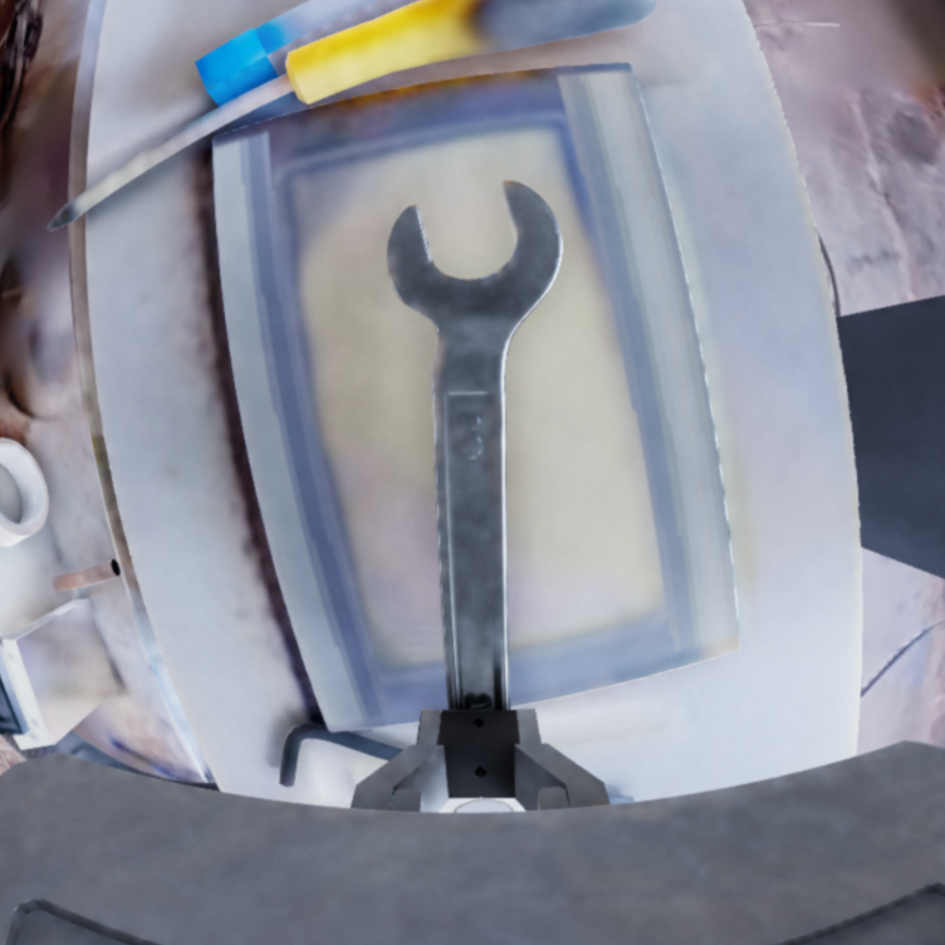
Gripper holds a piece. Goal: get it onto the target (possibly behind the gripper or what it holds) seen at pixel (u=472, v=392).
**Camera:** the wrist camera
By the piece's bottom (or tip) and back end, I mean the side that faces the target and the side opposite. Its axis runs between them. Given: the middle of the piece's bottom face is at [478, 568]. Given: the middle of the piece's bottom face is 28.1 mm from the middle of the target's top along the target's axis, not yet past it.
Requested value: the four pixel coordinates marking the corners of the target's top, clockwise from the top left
[209, 135], [633, 59], [743, 651], [329, 738]

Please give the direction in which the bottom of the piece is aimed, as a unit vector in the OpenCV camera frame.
[-0.08, -0.13, 0.99]

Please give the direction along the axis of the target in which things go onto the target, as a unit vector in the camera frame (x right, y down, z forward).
[-0.10, -0.06, 0.99]

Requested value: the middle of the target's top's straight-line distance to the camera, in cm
16.1 cm

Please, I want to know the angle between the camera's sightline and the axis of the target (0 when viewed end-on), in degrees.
1

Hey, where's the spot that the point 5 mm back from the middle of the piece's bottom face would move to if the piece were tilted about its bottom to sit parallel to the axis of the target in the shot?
[478, 575]

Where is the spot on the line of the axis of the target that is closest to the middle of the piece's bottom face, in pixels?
[472, 390]

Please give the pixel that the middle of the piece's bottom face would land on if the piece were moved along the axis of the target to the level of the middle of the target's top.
[477, 540]

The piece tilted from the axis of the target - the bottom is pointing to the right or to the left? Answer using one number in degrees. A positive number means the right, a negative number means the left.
1

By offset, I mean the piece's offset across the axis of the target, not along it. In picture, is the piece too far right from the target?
Yes

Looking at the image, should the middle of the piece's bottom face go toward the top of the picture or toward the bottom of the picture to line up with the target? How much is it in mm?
42.5 mm up

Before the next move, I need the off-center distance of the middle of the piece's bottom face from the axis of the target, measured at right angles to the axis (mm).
42.5
